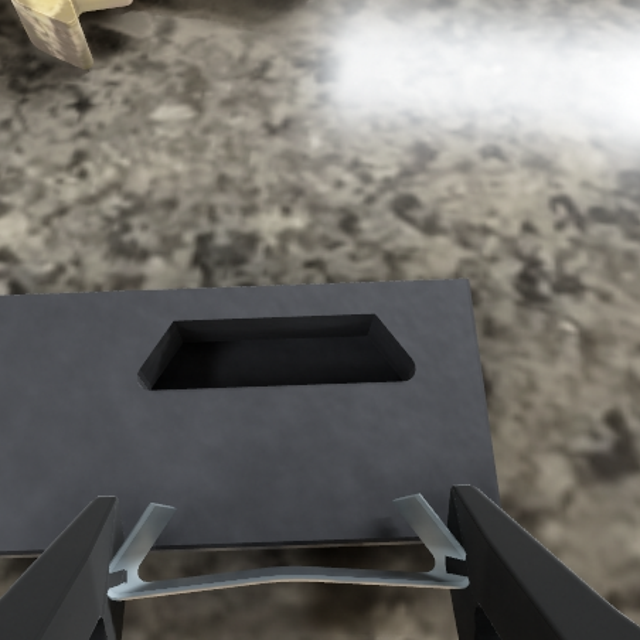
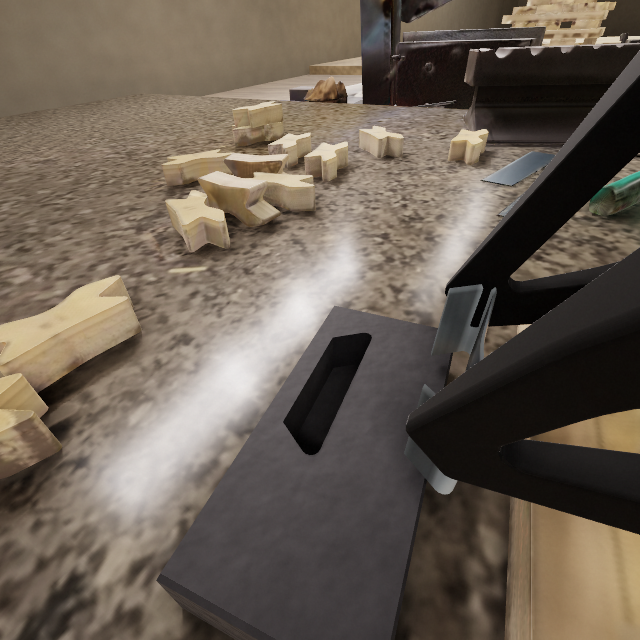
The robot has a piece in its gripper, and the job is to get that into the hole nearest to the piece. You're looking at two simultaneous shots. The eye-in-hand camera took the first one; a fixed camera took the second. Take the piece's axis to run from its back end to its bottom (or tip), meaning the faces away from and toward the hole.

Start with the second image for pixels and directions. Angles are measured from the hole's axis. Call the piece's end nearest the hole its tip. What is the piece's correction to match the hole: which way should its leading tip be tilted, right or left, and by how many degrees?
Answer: Right, 3 degrees
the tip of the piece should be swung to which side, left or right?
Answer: right
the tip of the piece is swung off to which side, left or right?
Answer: left
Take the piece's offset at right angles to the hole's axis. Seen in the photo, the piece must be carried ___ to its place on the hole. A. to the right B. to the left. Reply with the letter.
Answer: B
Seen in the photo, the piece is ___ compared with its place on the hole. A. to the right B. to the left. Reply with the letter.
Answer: A
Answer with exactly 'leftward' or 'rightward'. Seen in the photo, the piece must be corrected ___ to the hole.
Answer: leftward
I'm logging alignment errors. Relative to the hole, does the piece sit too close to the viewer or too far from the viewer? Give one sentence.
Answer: It sits too close to the viewer.
